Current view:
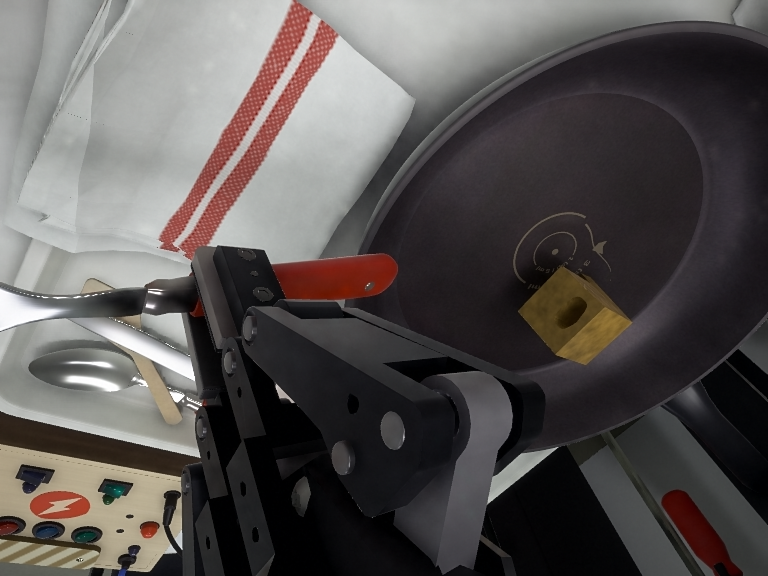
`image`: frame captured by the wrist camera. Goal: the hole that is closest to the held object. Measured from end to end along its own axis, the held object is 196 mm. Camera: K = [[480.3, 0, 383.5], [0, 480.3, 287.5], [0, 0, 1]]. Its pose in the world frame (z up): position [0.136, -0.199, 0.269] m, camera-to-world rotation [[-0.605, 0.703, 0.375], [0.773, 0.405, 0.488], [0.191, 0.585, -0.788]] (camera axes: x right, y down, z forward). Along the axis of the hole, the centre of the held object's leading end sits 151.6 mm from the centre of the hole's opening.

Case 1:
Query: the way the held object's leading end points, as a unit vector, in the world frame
[-0.21, 0.84, -0.49]
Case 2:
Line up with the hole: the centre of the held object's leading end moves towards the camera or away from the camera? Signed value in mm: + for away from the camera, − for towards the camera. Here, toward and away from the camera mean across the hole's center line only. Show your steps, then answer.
Leading end at (392,273), hole at (570,313)
Gap along the axis ≈ 151.6 mm
Pushed straight in, it lands at (556,337)
Its miss has a component of 2.0 px away from the camera
Scale that way ≈ 1.49 px/mm
Offset = 2.0 / 1.49 = 1.3 mm
Answer: -1.3
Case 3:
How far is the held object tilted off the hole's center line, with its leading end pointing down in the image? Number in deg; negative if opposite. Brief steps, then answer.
Leading end at (392,273)
50 mm back along its center line: (295,284)
If it were straight, that would be at (295,235)
The difference has a component of 43.1 px down in the image
At about 2.82 px/mm, that's 43.1 / 2.82 = 15.3 mm
Its rear end leans asin(15.3 / 50) = 18° that way, so its leading end points up in the image
Answer: -18
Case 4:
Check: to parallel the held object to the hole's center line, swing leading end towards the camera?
yes
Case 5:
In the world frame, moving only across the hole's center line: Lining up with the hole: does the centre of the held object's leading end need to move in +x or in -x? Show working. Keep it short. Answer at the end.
Move down in the image ≈ -17.7 mm, along [0.91, 0.10, 0.40]
Move away from the camera ≈ -1.3 mm, along [0.41, -0.22, -0.88]
x: -17.7 × 0.91 + -1.3 × 0.41 = -16.6 mm
Answer: -x
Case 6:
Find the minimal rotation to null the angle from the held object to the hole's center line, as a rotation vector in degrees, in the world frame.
[16, -3, -12]
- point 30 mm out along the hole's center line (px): (548,302)
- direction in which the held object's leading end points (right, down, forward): [0.69, -0.10, 0.72]
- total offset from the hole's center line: 17.7 mm
